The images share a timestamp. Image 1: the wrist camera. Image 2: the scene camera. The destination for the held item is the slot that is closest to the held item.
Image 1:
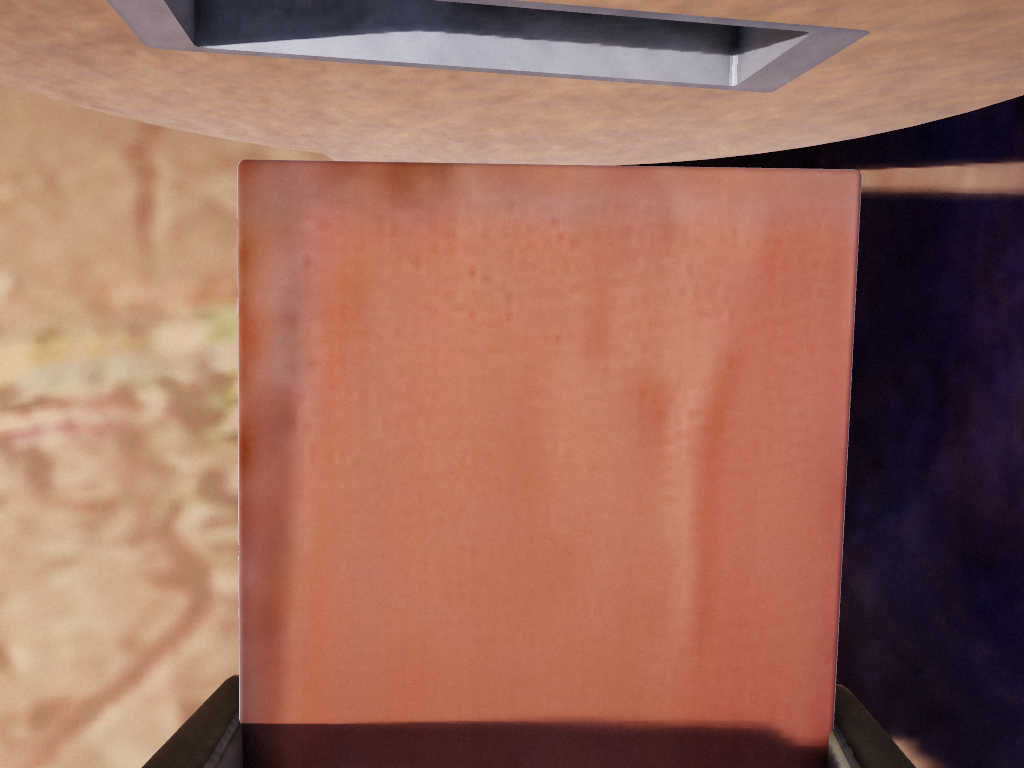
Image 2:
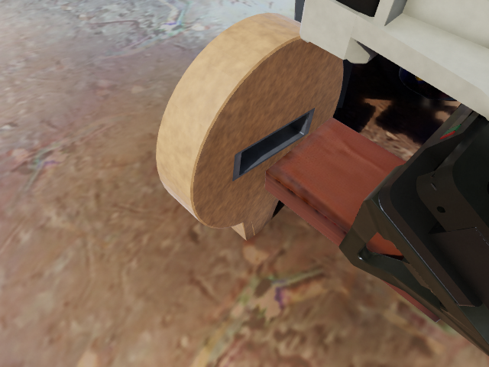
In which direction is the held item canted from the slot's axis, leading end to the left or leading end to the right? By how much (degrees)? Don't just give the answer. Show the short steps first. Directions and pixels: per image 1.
Leading end at (545, 178)
50 mm back along its center line: (535, 625)
If it were straight, that would be at (534, 627)
The difference has a component of 1.8 px to the right
At about 8.83 px/mm, that's 1.8 / 8.83 = 0.2 mm
Its back end leans asin(0.2 / 50) = 0° that way
Answer: 0 deg
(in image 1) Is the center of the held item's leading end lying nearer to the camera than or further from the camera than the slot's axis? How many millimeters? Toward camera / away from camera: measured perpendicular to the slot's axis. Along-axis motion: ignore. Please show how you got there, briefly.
Image 1: leading end at (545, 178), slot at (488, 40)
Image 2: leading end at (298, 151), slot at (275, 142)
Let g be the gap along the axis, d the offset away from image 1's camera, and s the offset to the right in image 1
s ≈ 6.5 mm
In image 1 it looks 13.7 mm out along the axis: 0.95 g + 0.32 d - 0.01 s = 13.7
In image 2 it looks -3.4 mm across the axis (down is positive): 0.59 d - 0.8 s = -3.4
Solving: g = 13.5 mm, d = 3.1 mm
Answer: Further, 3.1 mm
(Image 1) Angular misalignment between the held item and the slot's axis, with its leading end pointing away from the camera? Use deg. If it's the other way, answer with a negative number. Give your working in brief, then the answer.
Leading end at (545, 178)
50 mm back along its center line: (535, 625)
If it were straight, that would be at (534, 627)
The difference has a component of 2.0 px further from the camera
At about 3.12 px/mm, that's 2.0 / 3.12 = 0.6 mm
Its back end leans asin(0.6 / 50) = 1° that way, so its leading end points nearer to the camera
Answer: -1
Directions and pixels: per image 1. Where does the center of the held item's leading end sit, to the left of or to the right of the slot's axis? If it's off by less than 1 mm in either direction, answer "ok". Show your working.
Leading end at (545, 178), slot at (488, 40)
Gap along the axis ≈ 13.6 mm
Pushed straight in, it lands at (549, 51)
Its miss has a component of 60.8 px to the right
Scale that way ≈ 9.4 px/mm
Offset = 60.8 / 9.4 = 6.5 mm
Answer: Right
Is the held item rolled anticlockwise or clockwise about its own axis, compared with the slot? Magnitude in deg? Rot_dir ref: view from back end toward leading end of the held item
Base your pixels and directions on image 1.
Anticlockwise, 10 deg
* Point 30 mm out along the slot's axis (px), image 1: (482, 327)
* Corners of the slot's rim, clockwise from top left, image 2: (241, 152), (309, 112), (303, 134), (239, 175)
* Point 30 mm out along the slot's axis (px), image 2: (313, 168)
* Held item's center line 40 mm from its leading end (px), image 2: (351, 188)
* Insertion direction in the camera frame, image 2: [-0.70, -0.56, 0.45]
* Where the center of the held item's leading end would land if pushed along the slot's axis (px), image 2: (282, 140)
